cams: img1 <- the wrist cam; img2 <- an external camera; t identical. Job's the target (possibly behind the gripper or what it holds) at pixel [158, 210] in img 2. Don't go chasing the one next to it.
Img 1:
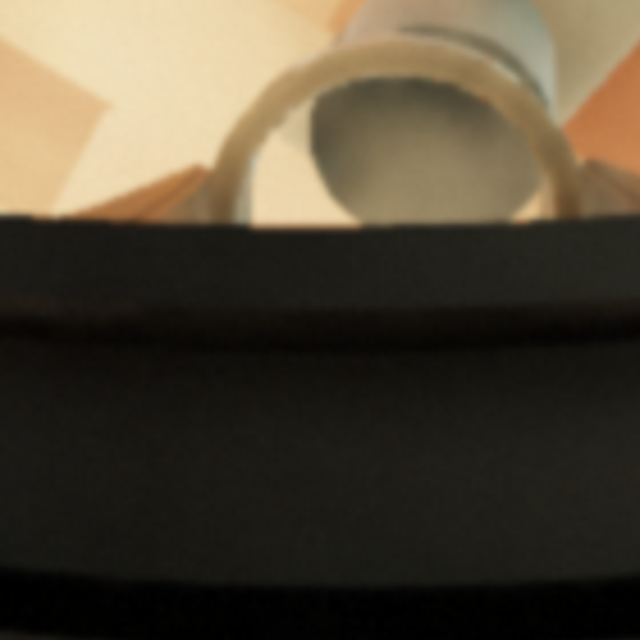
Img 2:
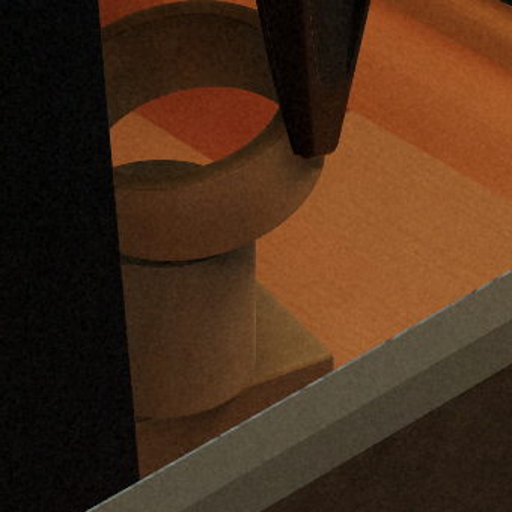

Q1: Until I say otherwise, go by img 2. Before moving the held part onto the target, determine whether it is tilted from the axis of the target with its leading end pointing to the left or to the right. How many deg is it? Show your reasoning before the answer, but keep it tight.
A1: Leading end at [194, 164]
10 mm back along its center line: [181, 116]
If it were straight, that would be at [193, 108]
The difference has a component of 12.5 px to the left
At about 6.77 px/mm, that's 12.5 / 6.77 = 1.8 mm
Its back end leans asin(1.8 / 10) = 10° that way, so its leading end points to the right
=> 10° right

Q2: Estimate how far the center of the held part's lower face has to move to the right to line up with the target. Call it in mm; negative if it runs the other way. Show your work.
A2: Leading end at [194, 164], target at [158, 210]
Gap along the axis ≈ 5.4 mm
Pushed straight on, it lands at [194, 194]
Its miss has a component of 36.0 px to the right
Scale that way ≈ 6.67 px/mm
Offset = 36.0 / 6.67 = 5.4 mm
=> -5.4

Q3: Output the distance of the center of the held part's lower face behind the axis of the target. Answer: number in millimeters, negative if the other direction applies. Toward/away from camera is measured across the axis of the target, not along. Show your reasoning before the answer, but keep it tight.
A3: Img 2: leading end at [194, 164], target at [158, 210]
Img 1: leading end at [395, 201], target at [430, 139]
Let g be the gap along the axis, d the offset away from img 2's camera, and s the offset to the right in img 2
s ≈ 5.4 mm
In img 2 it looks 6.8 mm out along the axis: 0.83 g + 0.56 d = 6.8
In img 1 it looks -2.2 mm across the axis (right is positive): 0.55 d - 0.84 s = -2.2
Solving: g = 5.3 mm, d = 4.2 mm
=> 4.2

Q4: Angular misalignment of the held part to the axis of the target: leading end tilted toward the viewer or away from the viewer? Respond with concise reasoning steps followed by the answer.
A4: If it were straight, the held part would be seen about 57° from end-on
It's seen about 47° from end-on
Its back end leans 57 - 47 = 10° toward the viewer, so its leading end points away from the viewer
=> Away

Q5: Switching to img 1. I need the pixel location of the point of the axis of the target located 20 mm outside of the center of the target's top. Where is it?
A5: [414, 208]

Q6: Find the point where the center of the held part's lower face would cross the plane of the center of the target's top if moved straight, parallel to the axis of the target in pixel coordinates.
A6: [400, 183]
